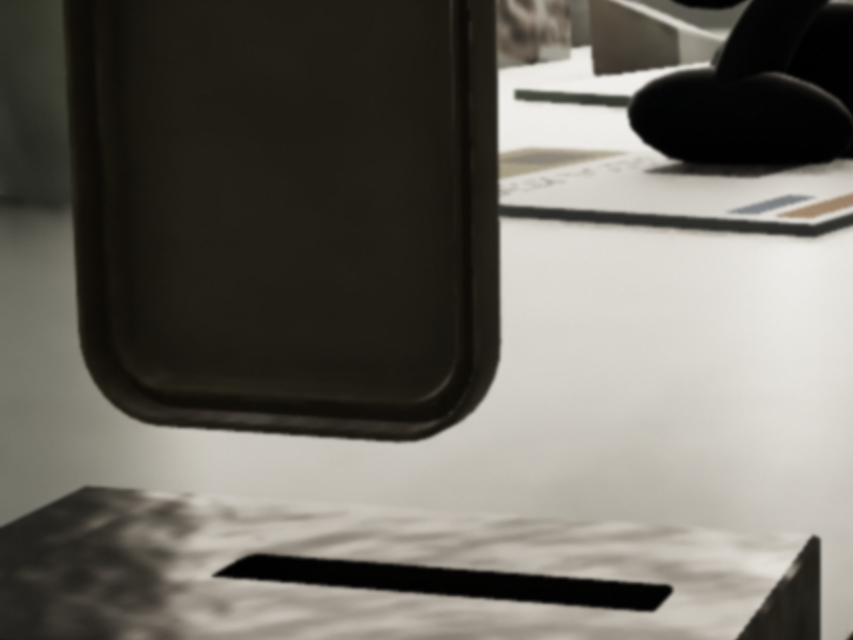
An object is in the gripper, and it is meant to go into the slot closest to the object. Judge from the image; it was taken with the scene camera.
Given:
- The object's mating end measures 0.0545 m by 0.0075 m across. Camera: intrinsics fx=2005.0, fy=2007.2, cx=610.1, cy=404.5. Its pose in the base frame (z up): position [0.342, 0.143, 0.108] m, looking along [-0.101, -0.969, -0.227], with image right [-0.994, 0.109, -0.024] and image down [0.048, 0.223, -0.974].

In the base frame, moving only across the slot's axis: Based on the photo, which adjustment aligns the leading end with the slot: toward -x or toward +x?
-x
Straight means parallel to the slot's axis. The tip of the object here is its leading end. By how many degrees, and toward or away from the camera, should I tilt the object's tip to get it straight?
3 degrees, away from the camera.
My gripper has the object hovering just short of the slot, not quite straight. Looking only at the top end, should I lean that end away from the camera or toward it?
Toward the camera.
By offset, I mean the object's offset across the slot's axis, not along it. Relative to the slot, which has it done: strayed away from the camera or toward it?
away
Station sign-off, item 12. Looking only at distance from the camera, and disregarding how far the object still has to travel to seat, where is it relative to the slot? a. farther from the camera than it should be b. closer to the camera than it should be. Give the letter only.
a
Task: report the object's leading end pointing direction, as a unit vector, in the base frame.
[0.03, 0.05, -1.00]
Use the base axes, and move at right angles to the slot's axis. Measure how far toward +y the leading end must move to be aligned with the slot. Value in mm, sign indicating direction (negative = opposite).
12
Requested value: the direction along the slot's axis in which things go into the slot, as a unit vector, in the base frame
[0.00, 0.00, -1.00]
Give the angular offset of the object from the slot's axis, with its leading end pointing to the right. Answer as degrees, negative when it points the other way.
-2
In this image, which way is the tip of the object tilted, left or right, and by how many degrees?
Left, 2 degrees
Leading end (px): [291, 430]
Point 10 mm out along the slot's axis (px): [436, 501]
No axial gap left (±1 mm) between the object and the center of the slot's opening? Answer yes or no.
No
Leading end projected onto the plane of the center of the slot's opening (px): [299, 558]
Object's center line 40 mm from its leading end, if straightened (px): [271, 105]
